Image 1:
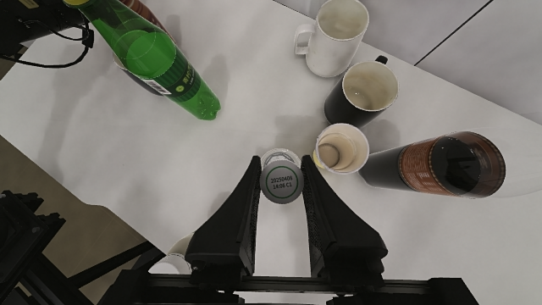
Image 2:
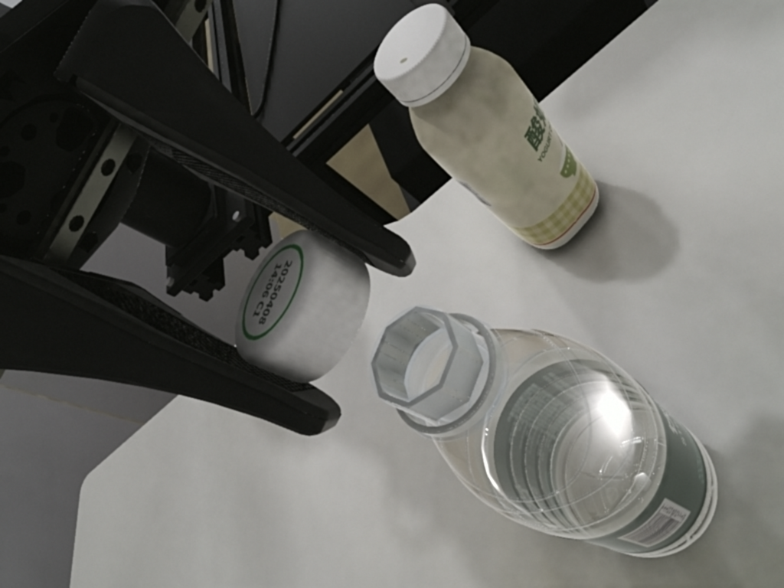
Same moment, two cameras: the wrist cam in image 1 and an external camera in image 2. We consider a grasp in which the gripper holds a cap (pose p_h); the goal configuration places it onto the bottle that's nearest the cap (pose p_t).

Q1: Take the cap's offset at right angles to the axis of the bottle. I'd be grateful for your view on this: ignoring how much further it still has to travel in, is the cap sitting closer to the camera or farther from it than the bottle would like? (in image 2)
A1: farther

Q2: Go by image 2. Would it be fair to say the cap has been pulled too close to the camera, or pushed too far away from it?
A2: pushed

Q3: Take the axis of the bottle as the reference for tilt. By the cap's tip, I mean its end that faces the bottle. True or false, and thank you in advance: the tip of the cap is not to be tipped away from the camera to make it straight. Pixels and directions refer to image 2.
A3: False

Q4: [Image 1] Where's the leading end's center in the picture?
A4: (281, 178)

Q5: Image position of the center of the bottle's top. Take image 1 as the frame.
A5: (279, 167)

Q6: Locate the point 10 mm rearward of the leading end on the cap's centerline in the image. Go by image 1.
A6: (281, 181)

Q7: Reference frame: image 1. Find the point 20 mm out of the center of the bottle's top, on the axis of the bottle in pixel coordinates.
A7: (278, 165)

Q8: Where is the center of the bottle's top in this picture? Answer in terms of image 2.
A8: (409, 354)

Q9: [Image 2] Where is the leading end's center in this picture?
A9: (325, 317)

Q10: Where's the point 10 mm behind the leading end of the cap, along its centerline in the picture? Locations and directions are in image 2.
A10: (288, 299)

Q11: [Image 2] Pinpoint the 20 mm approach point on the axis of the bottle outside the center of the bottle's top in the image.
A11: (352, 323)

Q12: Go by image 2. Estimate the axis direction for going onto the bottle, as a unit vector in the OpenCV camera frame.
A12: [0.62, 0.40, 0.67]

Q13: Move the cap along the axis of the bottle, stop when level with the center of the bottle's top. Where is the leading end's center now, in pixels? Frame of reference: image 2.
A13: (380, 346)

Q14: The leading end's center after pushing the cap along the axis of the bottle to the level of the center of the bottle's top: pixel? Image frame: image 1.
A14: (281, 178)

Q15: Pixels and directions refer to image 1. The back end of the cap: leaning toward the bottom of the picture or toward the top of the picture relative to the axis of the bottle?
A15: Down

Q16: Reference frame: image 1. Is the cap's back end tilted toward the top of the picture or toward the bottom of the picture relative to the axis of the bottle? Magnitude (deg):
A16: Down, 8.7 degrees
